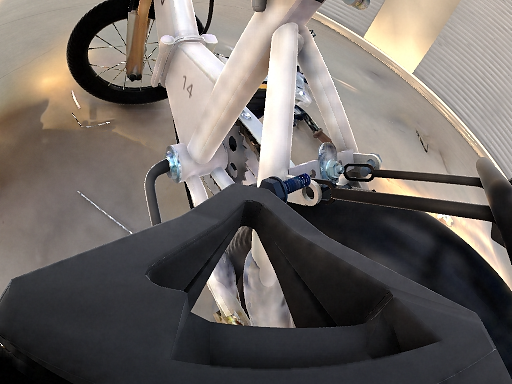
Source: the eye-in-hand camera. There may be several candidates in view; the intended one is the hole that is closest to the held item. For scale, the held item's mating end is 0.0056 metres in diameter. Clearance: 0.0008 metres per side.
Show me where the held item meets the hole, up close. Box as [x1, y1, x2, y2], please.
[260, 120, 360, 220]
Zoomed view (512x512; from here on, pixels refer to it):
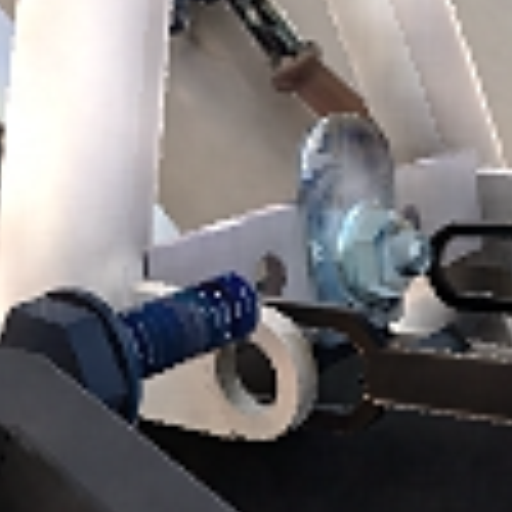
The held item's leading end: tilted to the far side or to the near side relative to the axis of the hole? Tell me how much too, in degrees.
1° to the near side
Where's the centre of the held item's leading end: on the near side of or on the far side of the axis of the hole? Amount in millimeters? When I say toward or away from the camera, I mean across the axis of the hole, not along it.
6.7 mm to the near side
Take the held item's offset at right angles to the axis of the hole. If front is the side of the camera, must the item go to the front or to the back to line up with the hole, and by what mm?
To the back, 6.7 mm.
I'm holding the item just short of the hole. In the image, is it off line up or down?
up
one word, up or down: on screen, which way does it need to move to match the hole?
down
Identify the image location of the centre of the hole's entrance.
[245, 377]
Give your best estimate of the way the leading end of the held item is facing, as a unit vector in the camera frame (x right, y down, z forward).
[0.77, -0.28, 0.57]
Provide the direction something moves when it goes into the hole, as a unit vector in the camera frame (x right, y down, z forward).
[0.77, -0.27, 0.58]
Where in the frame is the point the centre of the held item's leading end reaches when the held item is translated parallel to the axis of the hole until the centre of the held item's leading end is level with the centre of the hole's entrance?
[272, 291]
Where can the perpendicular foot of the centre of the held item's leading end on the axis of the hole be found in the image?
[207, 394]
